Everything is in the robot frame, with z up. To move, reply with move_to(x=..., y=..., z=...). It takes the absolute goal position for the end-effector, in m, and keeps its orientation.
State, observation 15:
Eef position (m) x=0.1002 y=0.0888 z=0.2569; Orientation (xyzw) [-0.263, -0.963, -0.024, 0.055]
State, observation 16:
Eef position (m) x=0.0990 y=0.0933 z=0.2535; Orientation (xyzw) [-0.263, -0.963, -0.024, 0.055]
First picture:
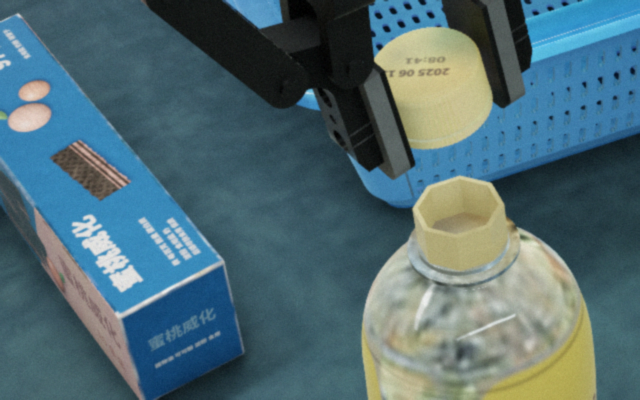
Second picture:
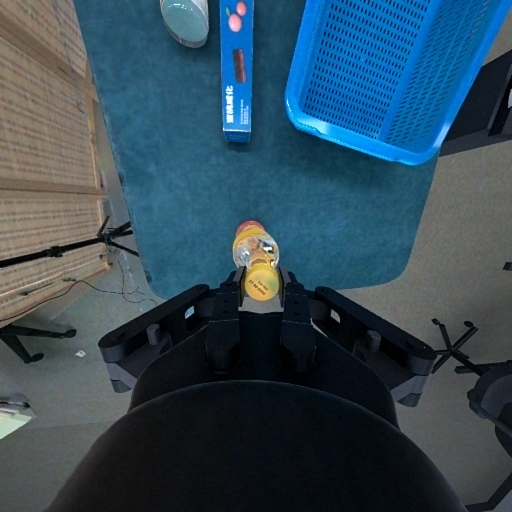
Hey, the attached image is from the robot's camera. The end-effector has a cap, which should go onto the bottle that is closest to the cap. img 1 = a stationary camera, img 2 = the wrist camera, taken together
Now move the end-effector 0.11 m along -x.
move_to(x=-0.0110, y=0.0933, z=0.2535)
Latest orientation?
[-0.263, -0.963, -0.024, 0.055]
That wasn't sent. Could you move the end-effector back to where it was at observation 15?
move_to(x=0.1002, y=0.0888, z=0.2569)
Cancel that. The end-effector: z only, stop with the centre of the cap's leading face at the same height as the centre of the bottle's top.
move_to(x=0.0990, y=0.0933, z=0.2191)
